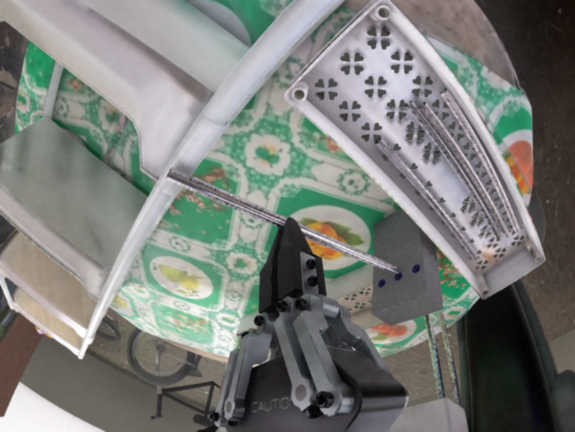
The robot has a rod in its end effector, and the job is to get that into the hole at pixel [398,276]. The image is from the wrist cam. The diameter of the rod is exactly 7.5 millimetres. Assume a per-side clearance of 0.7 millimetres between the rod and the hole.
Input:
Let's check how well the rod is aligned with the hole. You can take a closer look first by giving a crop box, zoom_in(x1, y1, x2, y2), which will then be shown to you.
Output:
zoom_in(360, 200, 460, 300)
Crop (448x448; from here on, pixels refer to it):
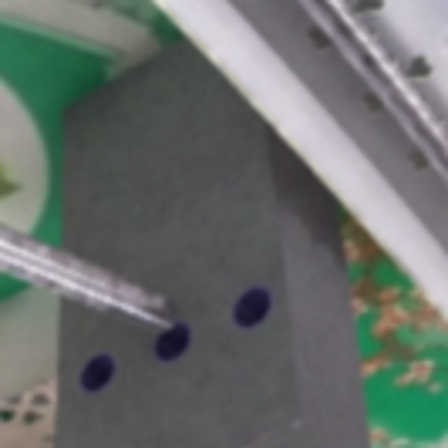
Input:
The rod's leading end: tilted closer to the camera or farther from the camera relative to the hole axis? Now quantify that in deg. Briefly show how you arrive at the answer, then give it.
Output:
If it were straight, the rod would be seen about 47° from end-on
It's seen about 36° from end-on
Its rear end leans 47 - 36 = 11° closer to the camera, so its leading end points farther from the camera
Final answer: farther, 11°
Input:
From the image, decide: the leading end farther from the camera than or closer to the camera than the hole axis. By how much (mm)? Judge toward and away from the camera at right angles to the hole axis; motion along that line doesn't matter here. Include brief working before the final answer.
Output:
Leading end at (162, 314), hole at (172, 341)
Gap along the axis ≈ 16.5 mm
Pushed straight in, it lands at (205, 351)
Its miss has a component of 31.4 px closer to the camera
Scale that way ≈ 3.3 px/mm
Offset = 31.4 / 3.3 = 9.5 mm
Final answer: closer, 9.5 mm
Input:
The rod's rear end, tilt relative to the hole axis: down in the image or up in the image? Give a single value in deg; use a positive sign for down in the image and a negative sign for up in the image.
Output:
10
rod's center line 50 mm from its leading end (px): (6, 249)
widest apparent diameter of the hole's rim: 42 px
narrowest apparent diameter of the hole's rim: 28 px
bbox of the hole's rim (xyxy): [155, 323, 189, 360]
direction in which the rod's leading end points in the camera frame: [0.79, 0.35, 0.49]
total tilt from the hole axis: 15°
